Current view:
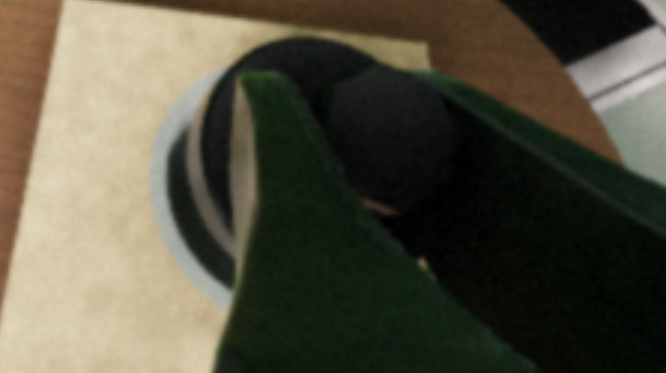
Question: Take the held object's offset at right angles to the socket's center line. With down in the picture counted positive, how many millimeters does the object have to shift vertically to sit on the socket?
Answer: 2.0 mm
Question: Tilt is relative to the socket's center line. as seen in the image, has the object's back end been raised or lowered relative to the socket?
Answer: it's been lowered.
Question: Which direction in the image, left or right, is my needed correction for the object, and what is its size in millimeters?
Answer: Left, 2.7 mm
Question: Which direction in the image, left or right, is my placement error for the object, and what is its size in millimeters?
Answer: Right, 2.7 mm
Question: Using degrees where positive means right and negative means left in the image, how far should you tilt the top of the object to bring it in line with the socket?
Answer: -6°
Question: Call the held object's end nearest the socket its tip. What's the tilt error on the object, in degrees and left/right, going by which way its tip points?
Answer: 6° left
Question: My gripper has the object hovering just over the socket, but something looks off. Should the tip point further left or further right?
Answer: Further right.
